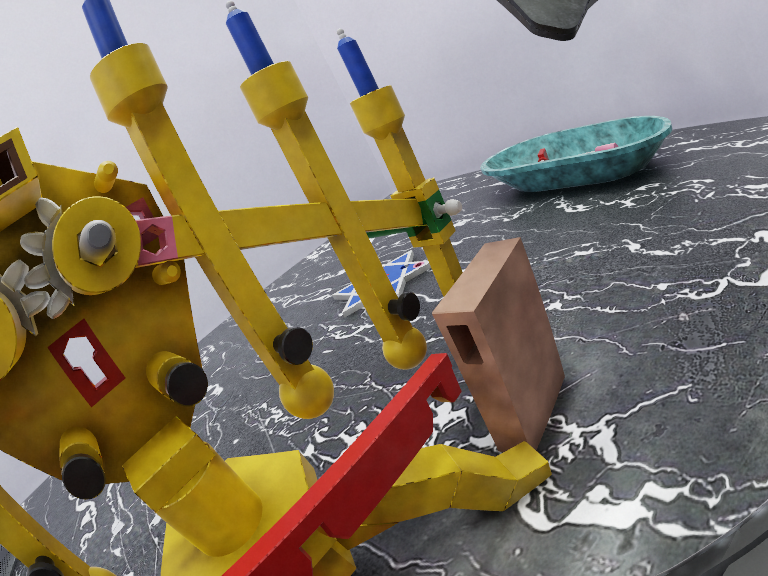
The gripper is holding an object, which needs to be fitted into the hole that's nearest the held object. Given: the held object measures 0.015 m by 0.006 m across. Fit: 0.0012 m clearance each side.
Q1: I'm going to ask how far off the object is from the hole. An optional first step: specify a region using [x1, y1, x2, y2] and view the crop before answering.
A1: [320, 250, 620, 550]
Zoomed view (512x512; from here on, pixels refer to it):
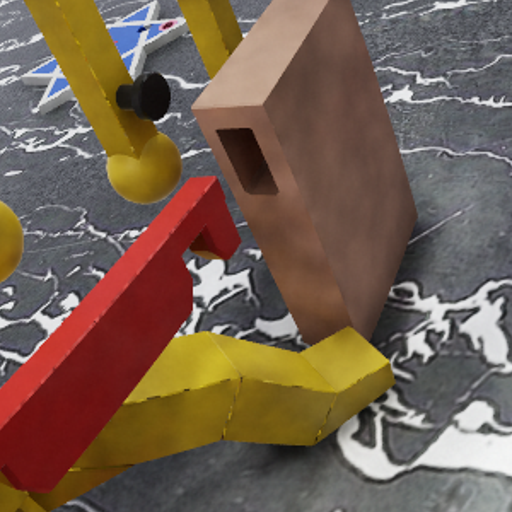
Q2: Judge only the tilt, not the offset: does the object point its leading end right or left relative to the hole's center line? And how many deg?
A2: 3 deg right
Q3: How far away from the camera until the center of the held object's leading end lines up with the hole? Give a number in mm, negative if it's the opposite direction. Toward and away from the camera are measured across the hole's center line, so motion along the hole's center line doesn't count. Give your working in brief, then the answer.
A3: Leading end at [218, 210], hole at [248, 162]
Gap along the axis ≈ 16.0 mm
Pushed straight in, it lands at [254, 152]
Its miss has a component of 11.8 px towards the camera
Scale that way ≈ 3.28 px/mm
Offset = 11.8 / 3.28 = 3.6 mm
Final answer: +3.6
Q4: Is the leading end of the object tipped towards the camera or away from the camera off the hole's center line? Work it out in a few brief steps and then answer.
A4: If it were straight, the object would be seen about 55° from end-on
It's seen about 48° from end-on
Its back end leans 55 - 48 = 7° towards the camera, so its leading end points away from the camera
Final answer: Away
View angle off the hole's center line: 50 deg
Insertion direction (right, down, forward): [0.54, -0.56, 0.63]
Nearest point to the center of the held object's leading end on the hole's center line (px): [212, 219]
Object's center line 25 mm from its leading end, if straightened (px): [146, 315]
